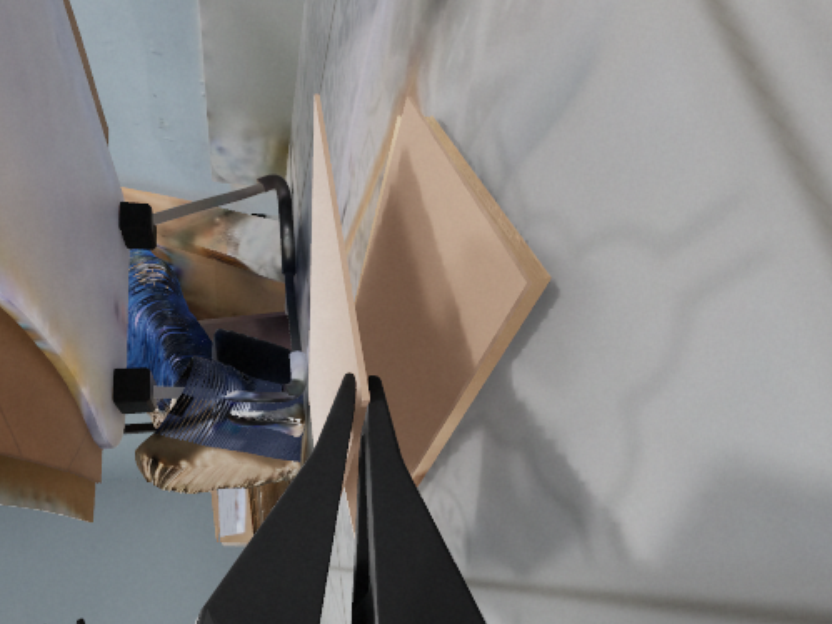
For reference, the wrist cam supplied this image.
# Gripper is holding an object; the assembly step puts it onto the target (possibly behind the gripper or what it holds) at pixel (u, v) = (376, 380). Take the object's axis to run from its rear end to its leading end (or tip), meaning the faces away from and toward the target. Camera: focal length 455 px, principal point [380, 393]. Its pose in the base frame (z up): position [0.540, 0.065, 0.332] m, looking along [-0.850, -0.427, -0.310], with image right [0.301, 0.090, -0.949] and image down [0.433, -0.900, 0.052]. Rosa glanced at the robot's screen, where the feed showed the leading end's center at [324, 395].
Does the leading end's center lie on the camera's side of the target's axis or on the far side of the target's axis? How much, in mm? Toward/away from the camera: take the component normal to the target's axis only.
Can't tell exactly from this view: somewhere between 3.0 mm to the camera's side and 12.0 mm to the far side. A closer look or another angle would help.
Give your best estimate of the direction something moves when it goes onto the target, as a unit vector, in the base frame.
[0.00, 0.00, -1.00]
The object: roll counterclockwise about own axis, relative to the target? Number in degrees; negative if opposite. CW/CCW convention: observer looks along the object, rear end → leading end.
-9.5
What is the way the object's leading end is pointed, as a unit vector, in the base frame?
[0.09, 0.07, -0.99]
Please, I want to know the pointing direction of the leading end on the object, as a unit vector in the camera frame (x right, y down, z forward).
[0.98, -0.07, 0.20]
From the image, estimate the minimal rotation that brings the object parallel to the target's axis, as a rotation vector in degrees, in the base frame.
[-4, 5, 0]
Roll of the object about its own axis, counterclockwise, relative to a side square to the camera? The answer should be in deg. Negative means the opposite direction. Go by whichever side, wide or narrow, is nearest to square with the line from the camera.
+25.8
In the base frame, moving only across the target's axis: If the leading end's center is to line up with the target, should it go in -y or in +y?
+y
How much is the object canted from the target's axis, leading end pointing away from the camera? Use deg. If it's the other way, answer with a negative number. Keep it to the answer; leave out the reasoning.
-6.5
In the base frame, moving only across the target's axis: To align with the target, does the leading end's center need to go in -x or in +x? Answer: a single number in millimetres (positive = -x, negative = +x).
+3.4
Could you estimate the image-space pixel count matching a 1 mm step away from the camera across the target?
0.5
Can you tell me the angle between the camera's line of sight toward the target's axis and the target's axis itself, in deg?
72.3 deg
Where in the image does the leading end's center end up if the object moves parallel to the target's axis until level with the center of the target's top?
[377, 392]
